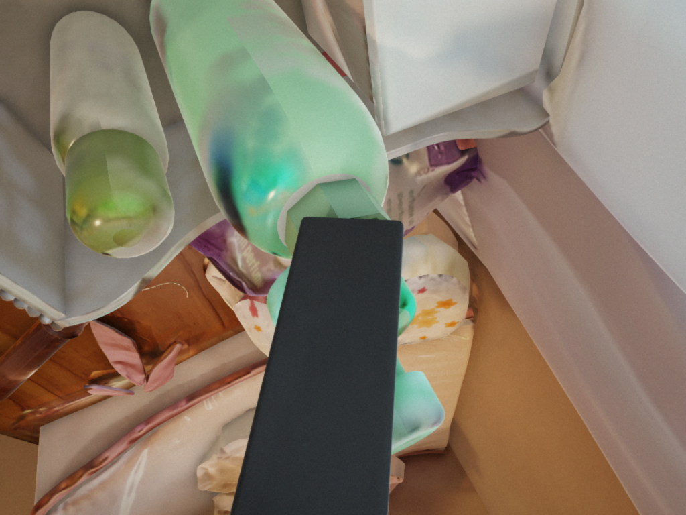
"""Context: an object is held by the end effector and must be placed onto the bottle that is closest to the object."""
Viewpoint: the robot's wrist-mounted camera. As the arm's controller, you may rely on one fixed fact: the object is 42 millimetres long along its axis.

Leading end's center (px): (328, 282)
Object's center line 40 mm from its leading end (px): (403, 432)
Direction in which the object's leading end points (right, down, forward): [-0.41, -0.75, 0.51]
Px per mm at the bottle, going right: 3.8
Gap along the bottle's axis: 3.8 mm
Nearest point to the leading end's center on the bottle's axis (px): (357, 264)
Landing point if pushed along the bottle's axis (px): (322, 271)
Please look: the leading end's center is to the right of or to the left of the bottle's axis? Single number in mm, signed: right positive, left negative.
-8.8
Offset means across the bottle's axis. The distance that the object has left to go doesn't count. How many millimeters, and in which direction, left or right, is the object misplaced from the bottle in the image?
8.8 mm, left
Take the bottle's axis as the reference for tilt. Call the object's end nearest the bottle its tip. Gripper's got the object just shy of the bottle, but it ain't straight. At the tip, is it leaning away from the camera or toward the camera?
Toward
